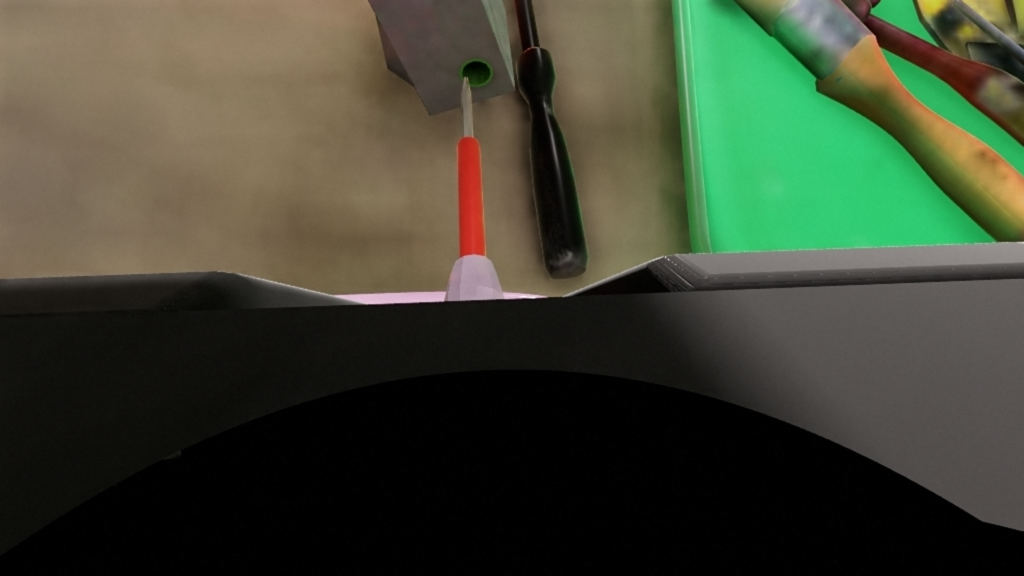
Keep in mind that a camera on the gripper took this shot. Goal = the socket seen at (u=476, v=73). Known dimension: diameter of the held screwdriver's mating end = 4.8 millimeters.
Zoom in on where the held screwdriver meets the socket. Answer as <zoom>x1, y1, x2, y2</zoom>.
<zoom>320, 0, 560, 240</zoom>
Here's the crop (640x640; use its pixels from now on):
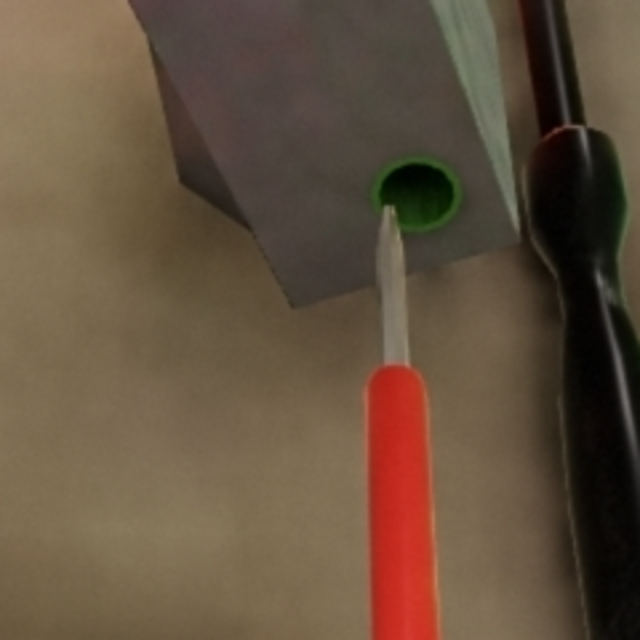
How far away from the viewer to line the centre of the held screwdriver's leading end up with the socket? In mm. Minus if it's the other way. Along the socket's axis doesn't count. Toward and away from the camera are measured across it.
+11.9
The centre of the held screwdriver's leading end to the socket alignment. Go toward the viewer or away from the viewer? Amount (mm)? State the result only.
Away, 11.9 mm
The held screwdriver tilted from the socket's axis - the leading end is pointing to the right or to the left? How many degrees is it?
Right, 1 degree
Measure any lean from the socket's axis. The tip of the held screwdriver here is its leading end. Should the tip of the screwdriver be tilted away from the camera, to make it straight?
No
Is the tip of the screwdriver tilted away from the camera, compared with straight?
Yes
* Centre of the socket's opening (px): (416,195)
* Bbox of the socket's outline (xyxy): [379, 163, 453, 225]
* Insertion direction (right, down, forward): [-0.08, -0.83, 0.55]
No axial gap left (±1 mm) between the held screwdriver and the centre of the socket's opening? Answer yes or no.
No
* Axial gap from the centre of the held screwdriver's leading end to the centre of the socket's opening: 16.8 mm
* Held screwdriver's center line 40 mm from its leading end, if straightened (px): (410,571)
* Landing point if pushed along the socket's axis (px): (380,88)
